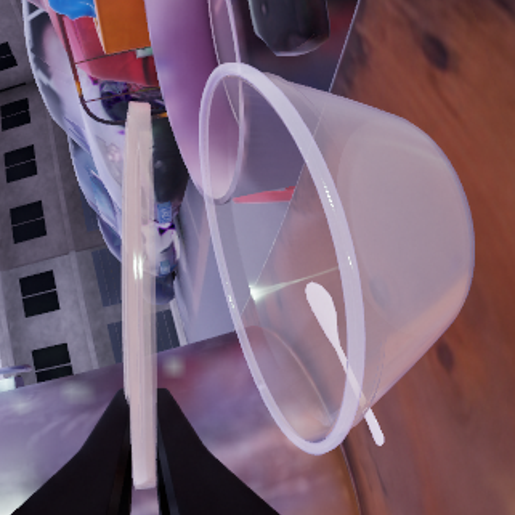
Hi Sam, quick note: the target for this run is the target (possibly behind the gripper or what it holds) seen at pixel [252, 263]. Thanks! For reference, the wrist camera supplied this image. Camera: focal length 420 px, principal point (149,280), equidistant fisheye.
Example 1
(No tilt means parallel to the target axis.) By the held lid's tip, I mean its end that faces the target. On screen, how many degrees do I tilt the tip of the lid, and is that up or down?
13°, up
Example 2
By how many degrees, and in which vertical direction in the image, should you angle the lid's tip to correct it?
13° up
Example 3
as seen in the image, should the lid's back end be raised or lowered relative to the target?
it should be lowered.
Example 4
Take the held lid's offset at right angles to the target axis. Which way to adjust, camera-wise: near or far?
Near.
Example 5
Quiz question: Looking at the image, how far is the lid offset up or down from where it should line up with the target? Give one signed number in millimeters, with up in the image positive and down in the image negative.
-2.3 mm
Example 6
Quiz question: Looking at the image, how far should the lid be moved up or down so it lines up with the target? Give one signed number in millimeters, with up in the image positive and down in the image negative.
+2.3 mm
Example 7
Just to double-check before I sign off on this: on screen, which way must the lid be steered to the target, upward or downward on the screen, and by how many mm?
Upward, 2.3 mm
